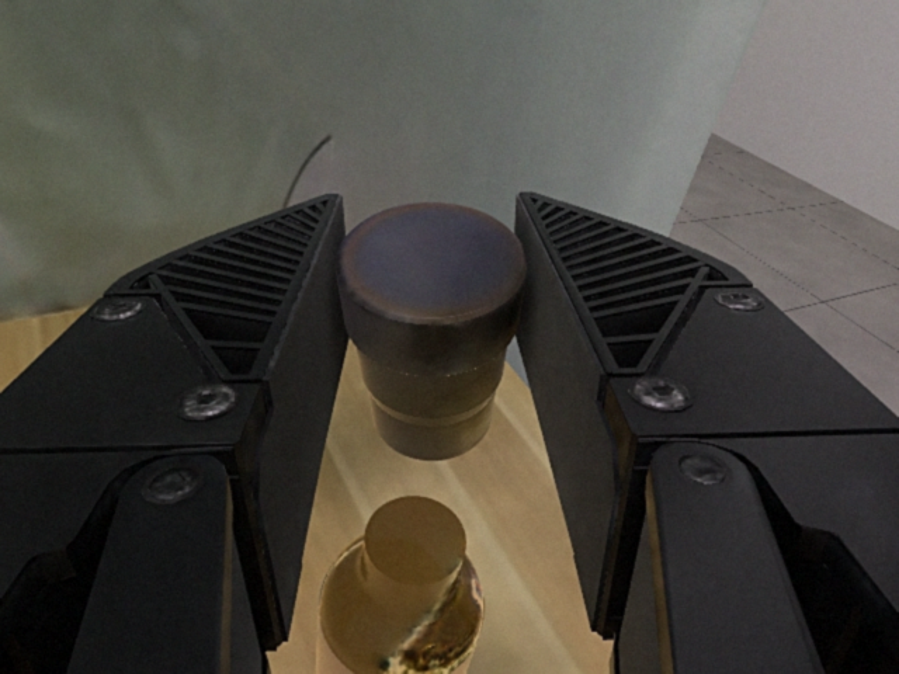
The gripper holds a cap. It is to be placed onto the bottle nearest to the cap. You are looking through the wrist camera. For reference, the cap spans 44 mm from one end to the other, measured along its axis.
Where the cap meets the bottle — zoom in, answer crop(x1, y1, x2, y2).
crop(190, 50, 750, 610)
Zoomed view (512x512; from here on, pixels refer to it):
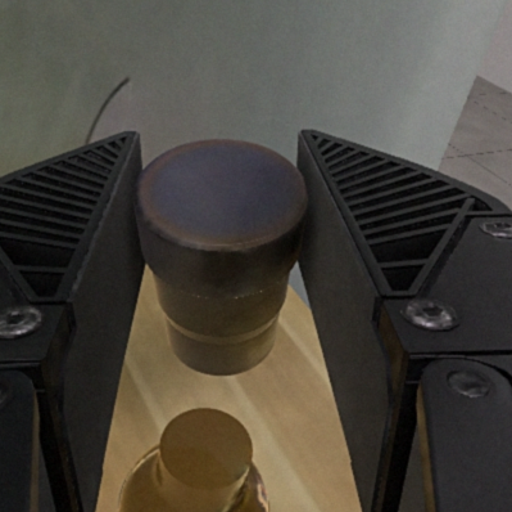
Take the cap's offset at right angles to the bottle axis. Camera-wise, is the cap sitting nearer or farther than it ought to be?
farther
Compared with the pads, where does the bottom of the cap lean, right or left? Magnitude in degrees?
1° right
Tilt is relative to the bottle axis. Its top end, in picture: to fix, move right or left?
right
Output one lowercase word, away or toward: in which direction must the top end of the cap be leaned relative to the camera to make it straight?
away
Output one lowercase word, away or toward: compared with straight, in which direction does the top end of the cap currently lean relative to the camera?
toward
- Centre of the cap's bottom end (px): (221, 330)
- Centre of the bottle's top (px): (206, 446)
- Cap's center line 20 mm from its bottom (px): (220, 275)
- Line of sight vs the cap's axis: 36°
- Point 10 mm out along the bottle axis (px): (211, 423)
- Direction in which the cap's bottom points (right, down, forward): [-0.01, 0.68, 0.73]
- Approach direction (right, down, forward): [-0.15, 0.78, 0.61]
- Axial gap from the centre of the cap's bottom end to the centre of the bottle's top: 33.3 mm
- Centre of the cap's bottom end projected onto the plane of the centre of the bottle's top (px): (205, 414)
